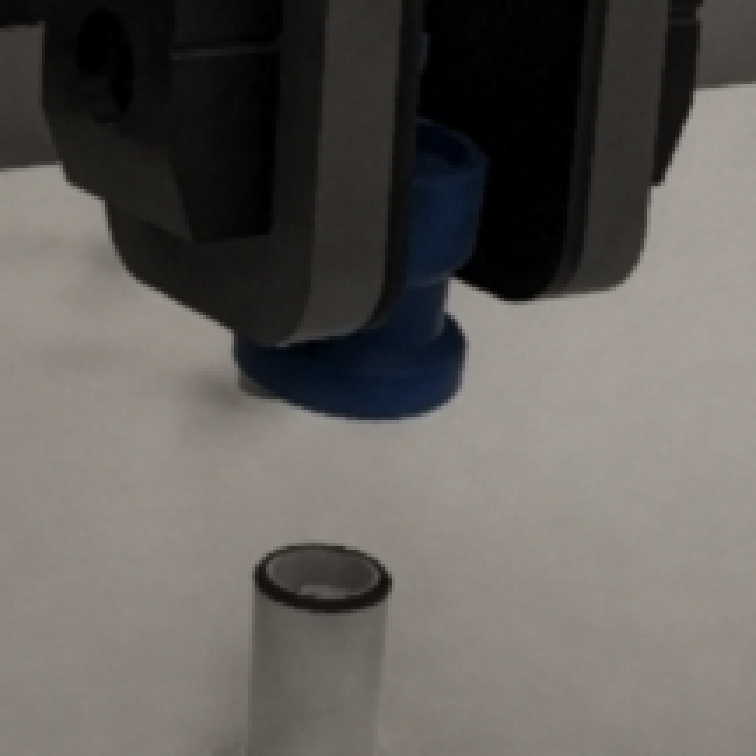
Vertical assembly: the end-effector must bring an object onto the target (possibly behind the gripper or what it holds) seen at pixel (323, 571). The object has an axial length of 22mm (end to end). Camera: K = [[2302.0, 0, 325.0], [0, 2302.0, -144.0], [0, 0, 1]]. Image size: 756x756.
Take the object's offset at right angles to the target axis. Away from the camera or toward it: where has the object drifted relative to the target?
Away from it

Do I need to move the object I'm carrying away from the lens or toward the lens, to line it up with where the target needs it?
I need to move it toward the lens.

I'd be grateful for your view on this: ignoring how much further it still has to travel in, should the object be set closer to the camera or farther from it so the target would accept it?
closer

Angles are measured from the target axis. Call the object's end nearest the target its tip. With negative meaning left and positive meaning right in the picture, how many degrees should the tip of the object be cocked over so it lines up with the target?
4°

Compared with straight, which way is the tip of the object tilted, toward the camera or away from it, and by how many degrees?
Away from the camera, 4°

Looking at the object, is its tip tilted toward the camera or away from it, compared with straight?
away

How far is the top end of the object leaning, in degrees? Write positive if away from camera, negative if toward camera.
-4°
